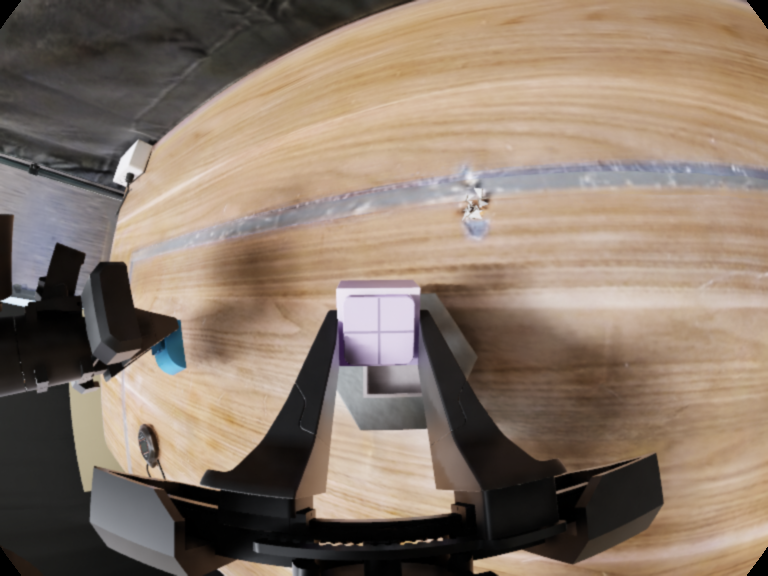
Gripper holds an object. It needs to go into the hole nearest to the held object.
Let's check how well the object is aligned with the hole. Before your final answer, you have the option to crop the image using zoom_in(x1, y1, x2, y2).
zoom_in(270, 220, 460, 410)
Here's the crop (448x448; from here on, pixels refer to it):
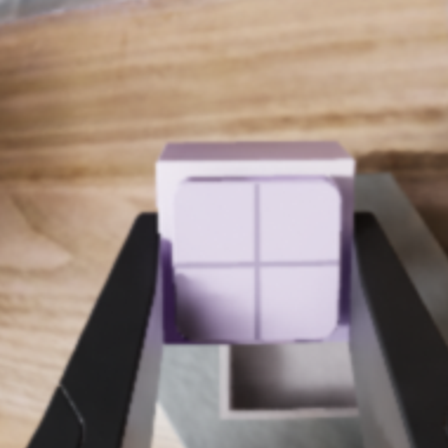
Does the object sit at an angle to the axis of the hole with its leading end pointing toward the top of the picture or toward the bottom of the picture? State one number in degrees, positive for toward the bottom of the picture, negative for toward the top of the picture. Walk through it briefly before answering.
Leading end at (252, 224)
20 mm back along its center line: (256, 257)
If it were straight, that would be at (248, 196)
The difference has a component of 57.7 px toward the bottom of the picture
At about 6.04 px/mm, that's 57.7 / 6.04 = 9.6 mm
Its tail end leans asin(9.6 / 20) = 29° that way, so its leading end points toward the top of the picture
Answer: -29
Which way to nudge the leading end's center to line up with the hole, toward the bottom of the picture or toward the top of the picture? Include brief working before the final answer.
Leading end at (252, 224), hole at (306, 331)
Gap along the axis ≈ 28.0 mm
Pushed straight in, it lands at (256, 253)
Its miss has a component of 78.4 px toward the top of the picture
Scale that way ≈ 4.47 px/mm
Offset = 78.4 / 4.47 = 17.5 mm
Answer: down
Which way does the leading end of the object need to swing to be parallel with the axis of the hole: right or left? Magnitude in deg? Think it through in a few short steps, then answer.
Leading end at (252, 224)
20 mm back along its center line: (256, 257)
If it were straight, that would be at (248, 196)
The difference has a component of 8.1 px right
At about 6.2 px/mm, that's 8.1 / 6.2 = 1.3 mm
Its tail end leans asin(1.3 / 20) = 4° that way, so its leading end points left
Answer: 4° right
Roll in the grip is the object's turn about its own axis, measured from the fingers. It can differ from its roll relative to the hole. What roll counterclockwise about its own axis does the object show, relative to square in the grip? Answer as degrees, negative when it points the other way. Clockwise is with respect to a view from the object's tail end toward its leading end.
0
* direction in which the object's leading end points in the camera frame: [-0.05, -0.18, 0.98]
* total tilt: 29°
